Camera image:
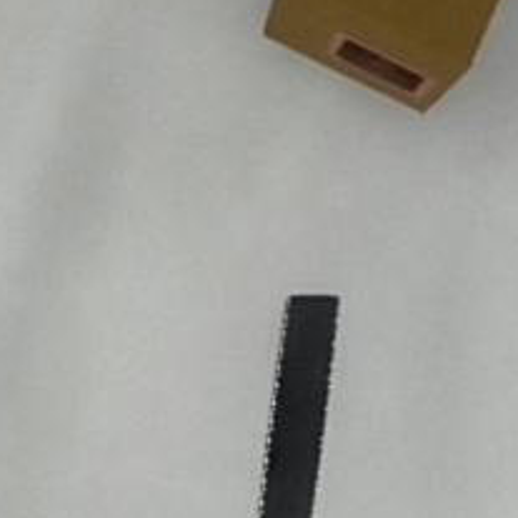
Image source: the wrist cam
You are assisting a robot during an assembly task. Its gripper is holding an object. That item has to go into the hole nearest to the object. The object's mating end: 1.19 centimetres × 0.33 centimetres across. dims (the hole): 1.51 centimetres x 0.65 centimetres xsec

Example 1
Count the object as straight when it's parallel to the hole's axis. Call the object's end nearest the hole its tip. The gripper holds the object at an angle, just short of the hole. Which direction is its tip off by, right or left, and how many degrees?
Left, 18 degrees
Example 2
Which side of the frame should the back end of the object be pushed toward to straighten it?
Left
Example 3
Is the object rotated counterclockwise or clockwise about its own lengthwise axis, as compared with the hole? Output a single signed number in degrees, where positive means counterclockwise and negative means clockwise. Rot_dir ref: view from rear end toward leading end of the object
0
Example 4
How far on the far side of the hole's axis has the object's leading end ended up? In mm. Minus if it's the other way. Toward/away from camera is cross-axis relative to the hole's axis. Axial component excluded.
0
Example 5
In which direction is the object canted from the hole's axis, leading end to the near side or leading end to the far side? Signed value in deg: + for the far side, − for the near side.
1
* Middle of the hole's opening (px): [380, 67]
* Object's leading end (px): [312, 296]
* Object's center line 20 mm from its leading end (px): [297, 415]
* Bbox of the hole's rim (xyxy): [334, 38, 426, 94]
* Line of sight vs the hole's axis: 71 deg
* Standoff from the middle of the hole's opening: 31 mm
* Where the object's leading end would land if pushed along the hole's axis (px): [399, 73]
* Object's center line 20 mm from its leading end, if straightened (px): [268, 409]
